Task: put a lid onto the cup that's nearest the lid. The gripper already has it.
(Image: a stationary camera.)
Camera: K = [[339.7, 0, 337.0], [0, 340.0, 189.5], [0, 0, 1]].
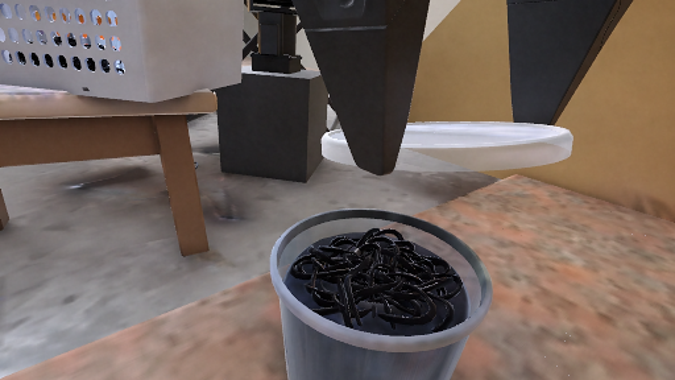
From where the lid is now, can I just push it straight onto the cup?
No. Swing the lid's upper end 8.3° right and 6.8° towards the camera, pivoting on its leading end. Move the lid 13.4 mm left and 18.1 mm towards the camera. Then push it straight on.
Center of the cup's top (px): [379, 255]
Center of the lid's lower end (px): [434, 148]
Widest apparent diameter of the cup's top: 225 px
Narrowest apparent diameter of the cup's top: 132 px
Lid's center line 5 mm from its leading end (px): [435, 134]
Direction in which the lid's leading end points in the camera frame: [0.04, 0.97, 0.26]
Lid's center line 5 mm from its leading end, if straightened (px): [437, 134]
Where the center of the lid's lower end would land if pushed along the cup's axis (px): [417, 238]
